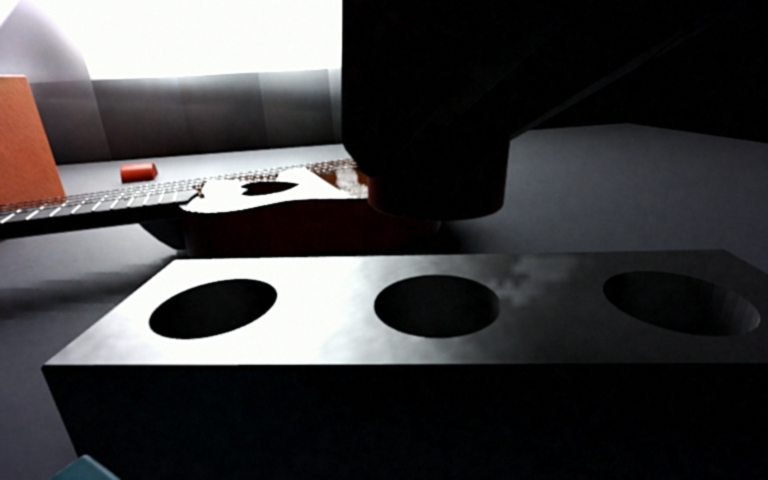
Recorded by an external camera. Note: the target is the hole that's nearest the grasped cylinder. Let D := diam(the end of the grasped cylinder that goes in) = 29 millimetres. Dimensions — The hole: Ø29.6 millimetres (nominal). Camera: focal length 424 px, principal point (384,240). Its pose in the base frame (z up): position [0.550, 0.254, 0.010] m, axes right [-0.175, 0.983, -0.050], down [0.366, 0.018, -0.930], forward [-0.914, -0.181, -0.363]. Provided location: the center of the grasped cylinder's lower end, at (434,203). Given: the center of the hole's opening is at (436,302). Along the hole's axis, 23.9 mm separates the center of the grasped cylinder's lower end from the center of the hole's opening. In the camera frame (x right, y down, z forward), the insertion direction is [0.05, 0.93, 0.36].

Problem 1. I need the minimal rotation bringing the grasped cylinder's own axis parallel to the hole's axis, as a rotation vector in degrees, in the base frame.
[3, 3, 0]
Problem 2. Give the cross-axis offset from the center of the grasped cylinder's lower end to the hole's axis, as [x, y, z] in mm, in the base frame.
[0.6, 0.3, 0.0]
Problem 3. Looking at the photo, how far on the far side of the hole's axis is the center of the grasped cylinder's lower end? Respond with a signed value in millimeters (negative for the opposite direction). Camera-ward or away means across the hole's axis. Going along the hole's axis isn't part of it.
+0.6
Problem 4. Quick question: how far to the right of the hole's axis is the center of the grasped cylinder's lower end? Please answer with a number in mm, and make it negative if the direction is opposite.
-0.3
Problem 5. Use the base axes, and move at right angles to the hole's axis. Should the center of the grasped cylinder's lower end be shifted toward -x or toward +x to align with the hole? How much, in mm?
0.6 mm +x
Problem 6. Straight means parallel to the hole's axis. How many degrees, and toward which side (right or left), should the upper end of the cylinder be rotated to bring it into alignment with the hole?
3° to the left
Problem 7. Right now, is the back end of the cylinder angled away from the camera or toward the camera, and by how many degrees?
Away from the camera, 3 degrees
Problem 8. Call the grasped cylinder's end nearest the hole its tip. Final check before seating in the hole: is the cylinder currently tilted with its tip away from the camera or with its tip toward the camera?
It is tilted with its tip 3° toward the camera.
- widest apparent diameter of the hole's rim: 127 px
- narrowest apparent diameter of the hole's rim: 64 px
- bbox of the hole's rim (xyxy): [373, 274, 500, 338]
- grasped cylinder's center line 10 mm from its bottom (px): (436,157)
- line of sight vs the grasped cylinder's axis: 76°
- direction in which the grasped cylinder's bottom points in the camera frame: [0.00, 0.95, 0.33]
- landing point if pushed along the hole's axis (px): (435,300)
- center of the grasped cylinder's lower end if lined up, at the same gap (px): (435,204)
